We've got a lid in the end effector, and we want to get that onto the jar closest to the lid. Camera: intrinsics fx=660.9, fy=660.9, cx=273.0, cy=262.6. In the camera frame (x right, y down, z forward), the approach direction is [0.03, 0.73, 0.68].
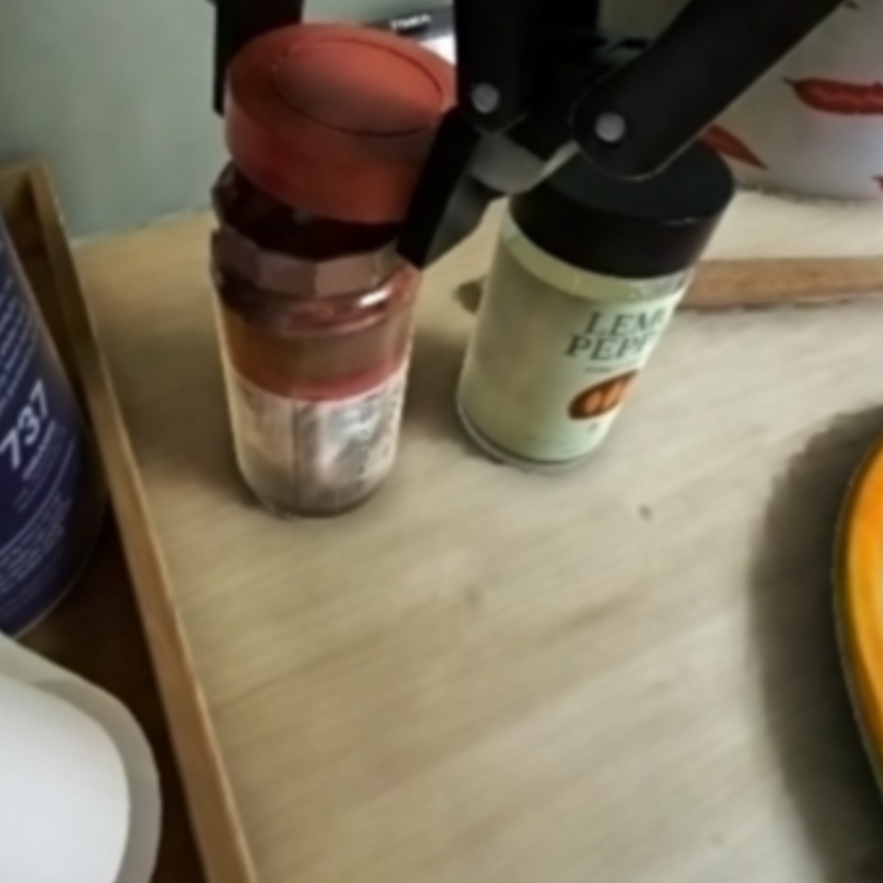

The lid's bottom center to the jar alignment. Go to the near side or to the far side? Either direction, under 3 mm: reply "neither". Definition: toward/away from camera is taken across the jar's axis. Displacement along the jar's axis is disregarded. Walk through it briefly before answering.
Bottom at [344, 140], jar at [314, 190]
Gap along the axis ≈ 10.9 mm
Pushed straight on, it lands at [343, 180]
Its miss has a component of 10.8 px to the far side
Scale that way ≈ 2.53 px/mm
Offset = 10.8 / 2.53 = 4.3 mm
Final answer: near side
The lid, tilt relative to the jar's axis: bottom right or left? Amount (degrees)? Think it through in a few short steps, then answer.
Bottom at [344, 140]
10 mm back along its center line: [354, 102]
If it were straight, that would be at [346, 101]
The difference has a component of 7.3 px right
At about 4.65 px/mm, that's 7.3 / 4.65 = 1.6 mm
Its upper end leans asin(1.6 / 10) = 9° that way, so its bottom points left
Final answer: 9° left
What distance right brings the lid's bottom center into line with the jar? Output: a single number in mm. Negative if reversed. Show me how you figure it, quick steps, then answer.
Bottom at [344, 140], jar at [314, 190]
Gap along the axis ≈ 10.9 mm
Pushed straight on, it lands at [343, 180]
Its miss has a component of 28.0 px right
Scale that way ≈ 4.25 px/mm
Offset = 28.0 / 4.25 = 6.6 mm
Final answer: -6.6
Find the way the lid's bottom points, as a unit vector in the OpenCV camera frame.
[-0.12, 0.69, 0.71]
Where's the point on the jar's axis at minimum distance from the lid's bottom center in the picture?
[315, 150]
